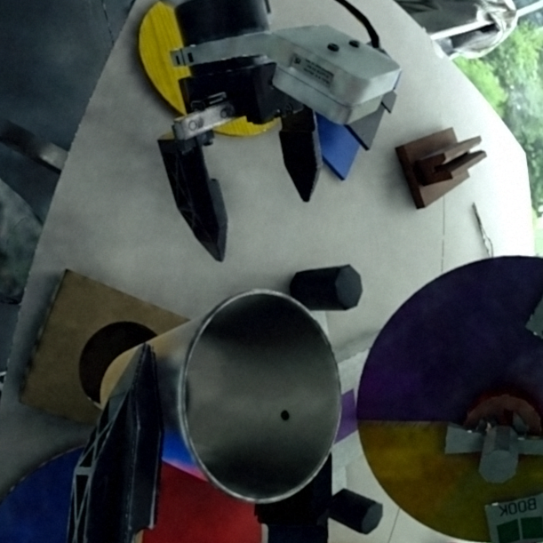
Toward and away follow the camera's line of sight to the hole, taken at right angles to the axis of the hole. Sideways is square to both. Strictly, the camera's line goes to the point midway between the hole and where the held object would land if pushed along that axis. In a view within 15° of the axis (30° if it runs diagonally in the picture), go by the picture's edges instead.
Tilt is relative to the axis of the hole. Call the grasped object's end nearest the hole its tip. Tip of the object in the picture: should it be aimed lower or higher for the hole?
higher
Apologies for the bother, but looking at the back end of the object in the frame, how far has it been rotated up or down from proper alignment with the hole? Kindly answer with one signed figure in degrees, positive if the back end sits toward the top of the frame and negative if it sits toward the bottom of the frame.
+13°
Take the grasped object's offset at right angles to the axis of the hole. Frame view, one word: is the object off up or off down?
down
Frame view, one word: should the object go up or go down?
up
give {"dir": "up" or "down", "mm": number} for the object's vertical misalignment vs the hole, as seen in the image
{"dir": "down", "mm": 6.6}
